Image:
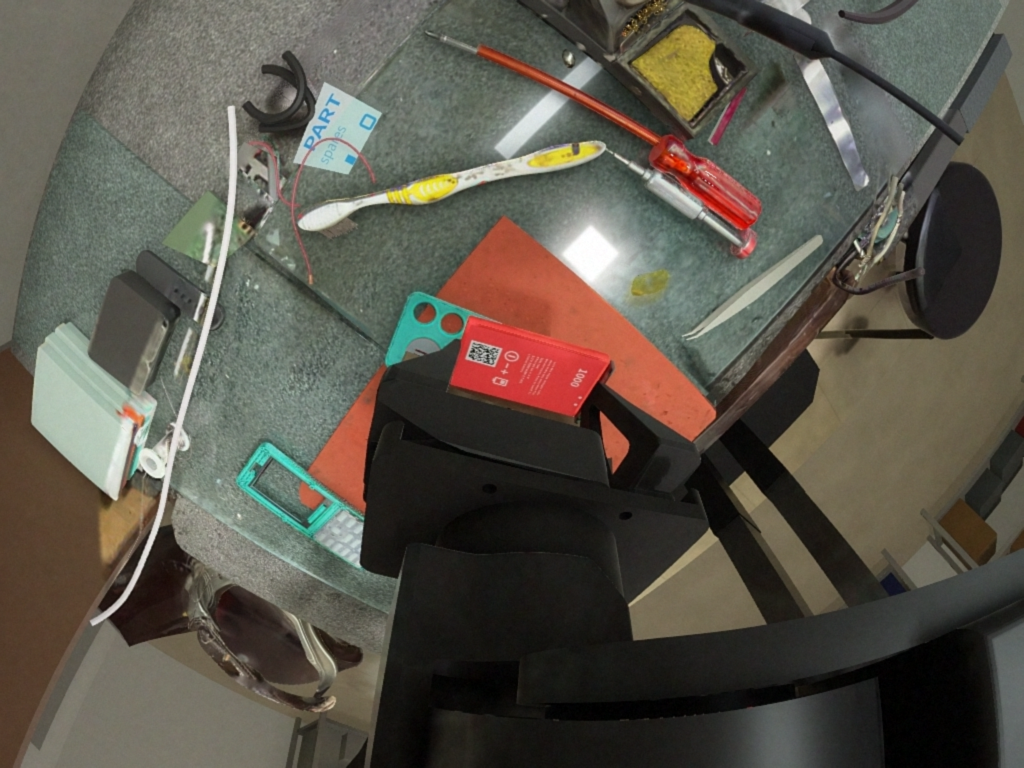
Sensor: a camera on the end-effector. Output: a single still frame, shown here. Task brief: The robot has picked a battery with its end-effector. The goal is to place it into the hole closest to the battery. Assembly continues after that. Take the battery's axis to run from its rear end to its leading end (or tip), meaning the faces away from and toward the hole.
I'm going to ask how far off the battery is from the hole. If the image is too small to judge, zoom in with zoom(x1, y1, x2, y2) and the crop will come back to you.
zoom(390, 250, 680, 540)
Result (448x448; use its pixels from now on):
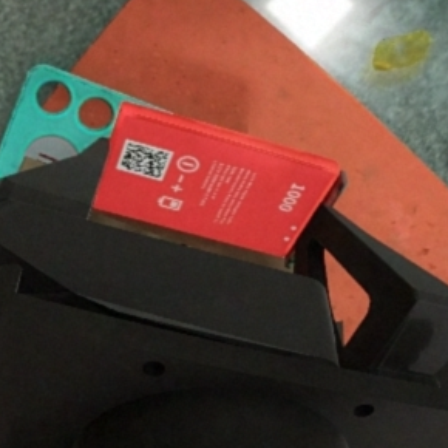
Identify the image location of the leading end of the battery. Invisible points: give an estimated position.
(192, 231)
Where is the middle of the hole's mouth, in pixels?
(161, 244)
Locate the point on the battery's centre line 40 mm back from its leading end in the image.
(235, 144)
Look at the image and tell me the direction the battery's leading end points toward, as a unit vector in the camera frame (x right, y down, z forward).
[-0.30, 0.65, 0.70]
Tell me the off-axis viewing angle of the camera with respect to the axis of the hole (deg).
51°
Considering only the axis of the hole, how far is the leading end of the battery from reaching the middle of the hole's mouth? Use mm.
4.4 mm
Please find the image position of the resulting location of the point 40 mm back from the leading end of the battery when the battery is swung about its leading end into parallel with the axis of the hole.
(249, 138)
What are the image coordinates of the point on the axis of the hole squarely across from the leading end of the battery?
(167, 234)
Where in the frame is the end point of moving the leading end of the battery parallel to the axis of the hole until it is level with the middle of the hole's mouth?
(187, 241)
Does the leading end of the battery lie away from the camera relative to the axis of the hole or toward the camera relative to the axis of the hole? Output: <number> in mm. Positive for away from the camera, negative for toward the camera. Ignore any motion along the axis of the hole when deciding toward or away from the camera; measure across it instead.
8.2
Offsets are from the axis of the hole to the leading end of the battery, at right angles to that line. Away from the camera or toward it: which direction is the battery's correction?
Toward the camera.
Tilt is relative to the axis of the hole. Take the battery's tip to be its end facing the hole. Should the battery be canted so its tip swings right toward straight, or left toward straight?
Left
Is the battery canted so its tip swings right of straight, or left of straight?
Right
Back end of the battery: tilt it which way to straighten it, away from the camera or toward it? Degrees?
Away from the camera, 9°
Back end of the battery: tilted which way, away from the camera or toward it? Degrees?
Toward the camera, 9°
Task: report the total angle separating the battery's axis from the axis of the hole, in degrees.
10°
